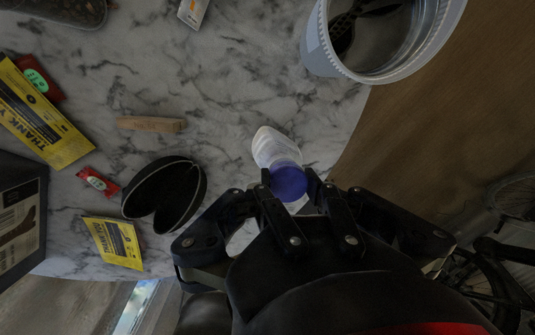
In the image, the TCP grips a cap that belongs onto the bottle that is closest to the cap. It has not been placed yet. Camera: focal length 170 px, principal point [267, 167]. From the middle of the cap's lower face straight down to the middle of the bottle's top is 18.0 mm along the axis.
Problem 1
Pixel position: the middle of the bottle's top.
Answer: [283, 172]
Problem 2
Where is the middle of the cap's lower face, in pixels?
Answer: [285, 178]
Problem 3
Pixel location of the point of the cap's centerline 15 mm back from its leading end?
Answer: [288, 186]
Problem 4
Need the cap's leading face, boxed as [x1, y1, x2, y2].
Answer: [266, 160, 304, 195]
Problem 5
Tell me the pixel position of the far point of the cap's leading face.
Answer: [291, 194]
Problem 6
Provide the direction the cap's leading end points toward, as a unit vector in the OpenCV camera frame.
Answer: [-0.06, -0.41, 0.91]
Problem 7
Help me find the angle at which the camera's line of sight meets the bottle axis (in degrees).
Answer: 28°
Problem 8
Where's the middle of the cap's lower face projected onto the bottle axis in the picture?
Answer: [286, 180]
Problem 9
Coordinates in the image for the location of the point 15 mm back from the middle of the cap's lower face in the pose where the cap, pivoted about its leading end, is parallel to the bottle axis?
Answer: [288, 186]
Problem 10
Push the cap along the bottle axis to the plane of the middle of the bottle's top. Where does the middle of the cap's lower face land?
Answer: [283, 171]
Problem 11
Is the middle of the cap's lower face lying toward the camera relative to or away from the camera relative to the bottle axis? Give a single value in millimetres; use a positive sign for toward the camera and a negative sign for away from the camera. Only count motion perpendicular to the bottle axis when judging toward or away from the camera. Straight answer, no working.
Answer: 2
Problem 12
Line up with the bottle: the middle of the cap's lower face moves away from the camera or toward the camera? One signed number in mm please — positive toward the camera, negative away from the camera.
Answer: -2
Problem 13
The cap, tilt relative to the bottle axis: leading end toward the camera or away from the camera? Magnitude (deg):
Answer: 0°
